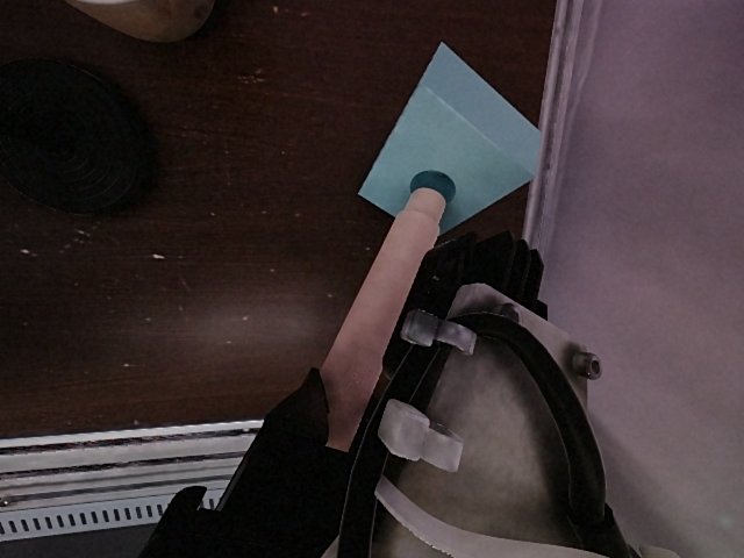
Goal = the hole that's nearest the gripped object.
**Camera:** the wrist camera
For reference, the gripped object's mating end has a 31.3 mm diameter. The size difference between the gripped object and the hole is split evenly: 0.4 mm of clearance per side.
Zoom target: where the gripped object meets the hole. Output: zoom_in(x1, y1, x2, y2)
zoom_in(300, 120, 500, 320)
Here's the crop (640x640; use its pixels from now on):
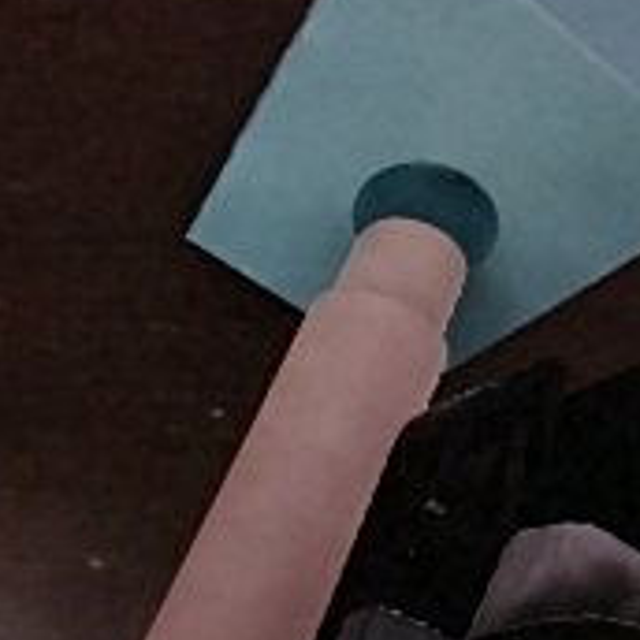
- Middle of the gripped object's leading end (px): (413, 253)
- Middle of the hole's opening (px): (422, 225)
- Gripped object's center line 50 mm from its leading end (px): (323, 452)
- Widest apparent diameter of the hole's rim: 148 px
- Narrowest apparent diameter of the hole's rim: 116 px
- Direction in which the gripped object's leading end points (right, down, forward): [0.42, -0.89, 0.17]
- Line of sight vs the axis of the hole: 44°
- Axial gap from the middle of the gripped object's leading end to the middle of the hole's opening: 0.005 m
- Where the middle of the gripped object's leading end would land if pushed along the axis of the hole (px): (419, 237)
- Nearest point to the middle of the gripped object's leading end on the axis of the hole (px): (416, 242)
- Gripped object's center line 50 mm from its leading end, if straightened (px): (346, 441)

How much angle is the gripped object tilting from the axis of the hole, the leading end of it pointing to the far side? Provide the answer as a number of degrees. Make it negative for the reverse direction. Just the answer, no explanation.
-11

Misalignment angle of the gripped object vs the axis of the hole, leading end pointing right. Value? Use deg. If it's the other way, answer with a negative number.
4

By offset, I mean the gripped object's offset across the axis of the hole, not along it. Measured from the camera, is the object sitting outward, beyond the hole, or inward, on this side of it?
Outward

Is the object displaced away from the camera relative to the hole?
Yes
